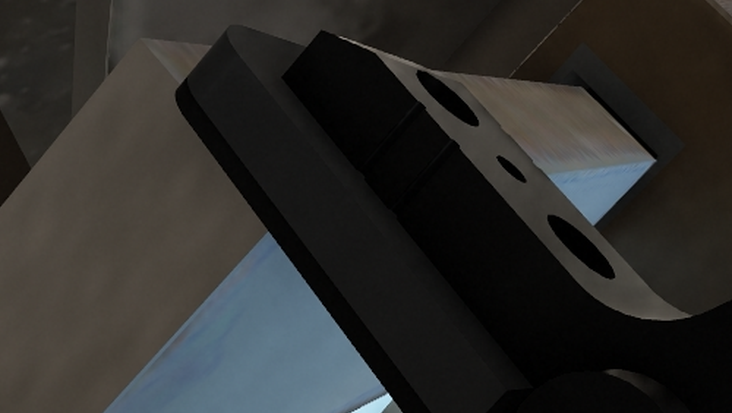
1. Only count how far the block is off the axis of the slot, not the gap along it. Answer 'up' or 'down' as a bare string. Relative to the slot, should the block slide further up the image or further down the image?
up
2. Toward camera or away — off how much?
4 mm toward the camera.
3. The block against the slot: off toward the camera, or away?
toward the camera
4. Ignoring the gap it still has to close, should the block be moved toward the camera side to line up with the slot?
No
